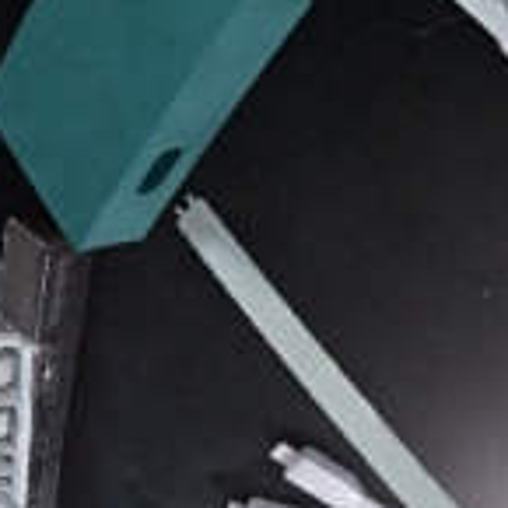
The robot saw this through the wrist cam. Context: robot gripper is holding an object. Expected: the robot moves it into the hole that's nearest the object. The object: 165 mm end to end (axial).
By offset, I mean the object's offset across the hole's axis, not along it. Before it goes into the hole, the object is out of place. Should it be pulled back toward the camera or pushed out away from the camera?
Pulled back
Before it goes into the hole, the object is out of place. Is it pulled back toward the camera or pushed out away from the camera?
Pushed out
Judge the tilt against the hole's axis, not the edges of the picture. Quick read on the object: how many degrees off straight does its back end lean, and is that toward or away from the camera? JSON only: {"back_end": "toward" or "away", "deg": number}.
{"back_end": "away", "deg": 5}
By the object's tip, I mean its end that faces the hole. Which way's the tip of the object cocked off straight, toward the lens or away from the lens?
Toward
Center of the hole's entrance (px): [159, 171]
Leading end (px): [182, 202]
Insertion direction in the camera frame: [-0.64, -0.71, 0.29]
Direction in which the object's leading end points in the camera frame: [-0.66, -0.73, 0.20]
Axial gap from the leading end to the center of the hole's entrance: 6.0 mm
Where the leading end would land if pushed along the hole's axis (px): [162, 176]
